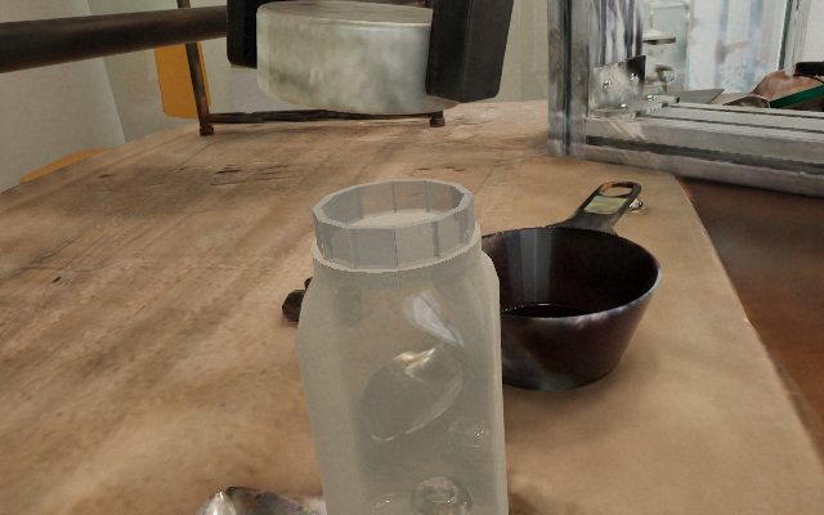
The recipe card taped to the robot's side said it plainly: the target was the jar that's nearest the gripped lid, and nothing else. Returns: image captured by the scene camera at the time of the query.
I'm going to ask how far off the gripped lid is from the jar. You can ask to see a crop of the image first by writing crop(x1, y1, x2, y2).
crop(170, 0, 520, 350)
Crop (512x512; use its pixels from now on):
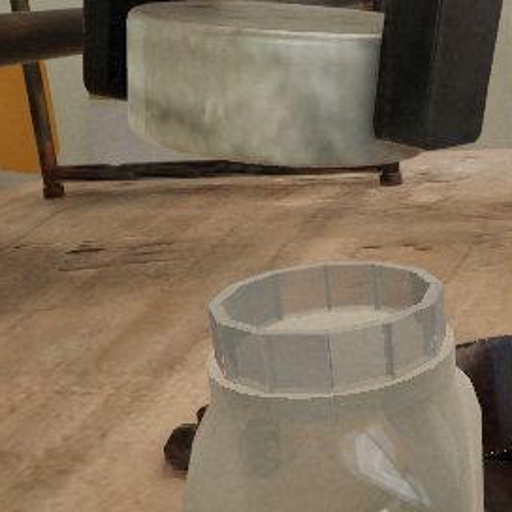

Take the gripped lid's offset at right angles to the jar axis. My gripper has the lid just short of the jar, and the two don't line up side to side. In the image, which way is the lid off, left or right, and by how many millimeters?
Left, 3.9 mm

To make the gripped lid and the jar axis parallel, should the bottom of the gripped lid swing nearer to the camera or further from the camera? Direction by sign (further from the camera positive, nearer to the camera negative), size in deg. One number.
-3

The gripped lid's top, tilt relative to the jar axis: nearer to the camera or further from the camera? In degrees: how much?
Nearer, 3°

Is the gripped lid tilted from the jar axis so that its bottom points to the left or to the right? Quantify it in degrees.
Left, 9°

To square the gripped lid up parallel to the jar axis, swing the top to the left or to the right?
Left

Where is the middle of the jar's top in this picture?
(325, 293)

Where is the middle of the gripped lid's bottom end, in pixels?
(280, 136)

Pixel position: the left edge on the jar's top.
(207, 305)

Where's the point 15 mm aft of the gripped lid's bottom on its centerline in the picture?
(286, 20)

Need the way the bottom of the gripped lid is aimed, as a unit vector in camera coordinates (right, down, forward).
[-0.08, 0.91, 0.42]

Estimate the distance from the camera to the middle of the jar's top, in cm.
14.3 cm

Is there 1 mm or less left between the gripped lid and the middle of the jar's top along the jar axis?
No

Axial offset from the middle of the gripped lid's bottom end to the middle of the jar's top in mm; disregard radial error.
24.0 mm

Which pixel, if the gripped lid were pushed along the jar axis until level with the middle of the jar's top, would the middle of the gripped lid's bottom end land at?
(299, 301)

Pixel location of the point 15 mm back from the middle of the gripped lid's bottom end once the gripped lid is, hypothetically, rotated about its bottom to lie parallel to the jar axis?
(267, 20)

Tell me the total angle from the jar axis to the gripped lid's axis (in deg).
10°
